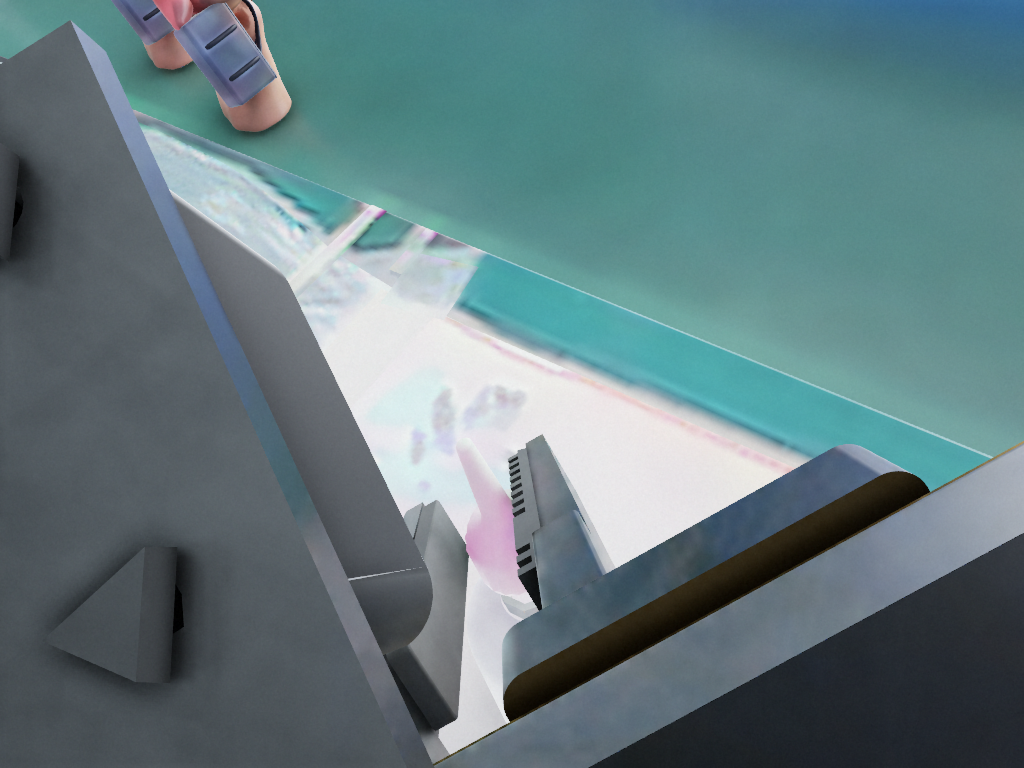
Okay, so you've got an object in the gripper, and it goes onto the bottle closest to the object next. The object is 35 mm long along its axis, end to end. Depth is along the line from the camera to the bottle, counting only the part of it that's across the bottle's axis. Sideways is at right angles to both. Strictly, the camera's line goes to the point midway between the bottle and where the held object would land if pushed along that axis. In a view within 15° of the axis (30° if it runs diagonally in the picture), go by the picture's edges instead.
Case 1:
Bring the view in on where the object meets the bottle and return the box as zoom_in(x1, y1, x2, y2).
zoom_in(380, 410, 670, 700)
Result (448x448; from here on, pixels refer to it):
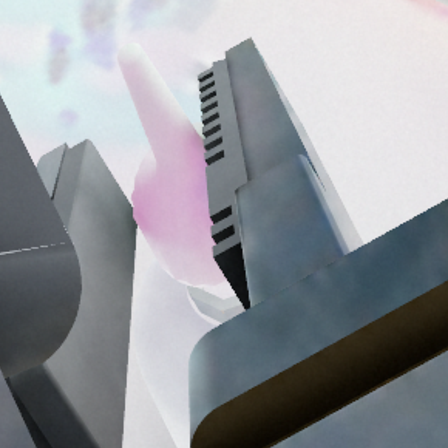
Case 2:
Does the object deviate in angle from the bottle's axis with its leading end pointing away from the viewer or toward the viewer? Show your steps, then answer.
Leading end at [217, 227]
30 mm back along its center line: [138, 80]
If it were straight, that would be at [154, 105]
The difference has a component of 30.1 px away from the viewer
At about 8.18 px/mm, that's 30.1 / 8.18 = 3.7 mm
Its rear end leans asin(3.7 / 30) = 7° that way, so its leading end points toward the viewer
=> Toward
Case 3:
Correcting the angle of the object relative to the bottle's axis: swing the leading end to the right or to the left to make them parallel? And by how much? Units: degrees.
Left, 1°
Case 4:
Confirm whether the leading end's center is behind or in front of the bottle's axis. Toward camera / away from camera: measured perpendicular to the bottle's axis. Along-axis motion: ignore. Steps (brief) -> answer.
Leading end at [217, 227], bottle at [227, 262]
Gap along the axis ≈ 13.2 mm
Pushed straight on, it lands at [239, 269]
Its miss has a component of 11.6 px toward the viewer
Scale that way ≈ 7.22 px/mm
Offset = 11.6 / 7.22 = 1.6 mm
=> In front
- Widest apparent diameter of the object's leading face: 138 px
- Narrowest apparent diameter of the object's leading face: 116 px
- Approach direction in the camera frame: [0.22, 0.58, 0.78]
